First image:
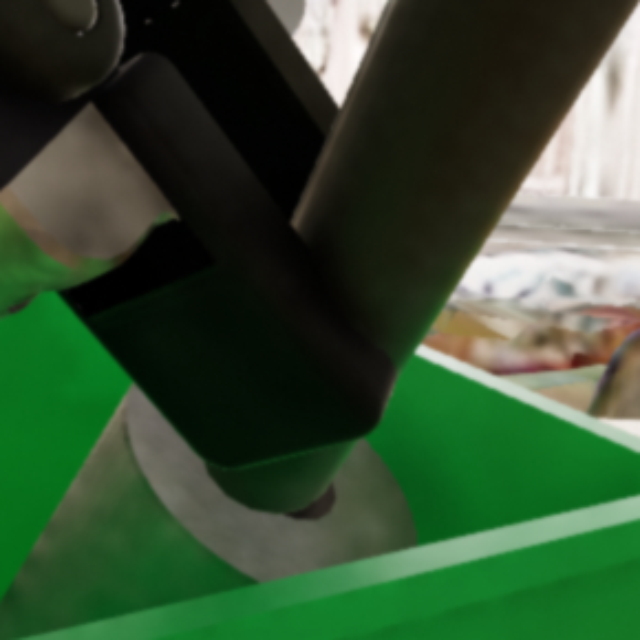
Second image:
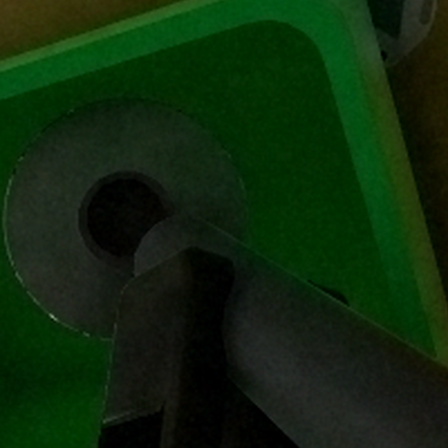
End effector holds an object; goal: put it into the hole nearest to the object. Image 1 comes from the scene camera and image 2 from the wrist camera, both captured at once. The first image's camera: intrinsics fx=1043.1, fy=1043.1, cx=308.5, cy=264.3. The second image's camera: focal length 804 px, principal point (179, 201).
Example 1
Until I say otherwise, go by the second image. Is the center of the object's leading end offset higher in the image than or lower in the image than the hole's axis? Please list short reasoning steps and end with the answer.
Leading end at (176, 259), hole at (127, 219)
Gap along the axis ≈ 6.7 mm
Pushed straight in, it lands at (173, 257)
Its miss has a component of 37.9 px down in the image
Scale that way ≈ 5.81 px/mm
Offset = 37.9 / 5.81 = 6.5 mm
=> Lower
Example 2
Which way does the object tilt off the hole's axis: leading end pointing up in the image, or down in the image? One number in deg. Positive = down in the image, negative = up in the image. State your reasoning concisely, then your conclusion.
Leading end at (176, 259)
50 mm back along its center line: (346, 391)
If it were straight, that would be at (210, 288)
The difference has a component of 109.7 px down in the image
At about 9.53 px/mm, that's 109.7 / 9.53 = 11.5 mm
Its back end leans asin(11.5 / 50) = 13° that way, so its leading end points up in the image
=> -13
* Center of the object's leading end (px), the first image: (264, 457)
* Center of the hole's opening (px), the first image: (278, 468)
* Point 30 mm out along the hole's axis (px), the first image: (407, 286)
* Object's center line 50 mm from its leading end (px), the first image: (435, 137)
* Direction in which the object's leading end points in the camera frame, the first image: [-0.31, 0.65, 0.70]
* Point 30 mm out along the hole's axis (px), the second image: (128, 221)
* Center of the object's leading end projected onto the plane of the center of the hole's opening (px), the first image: (236, 497)
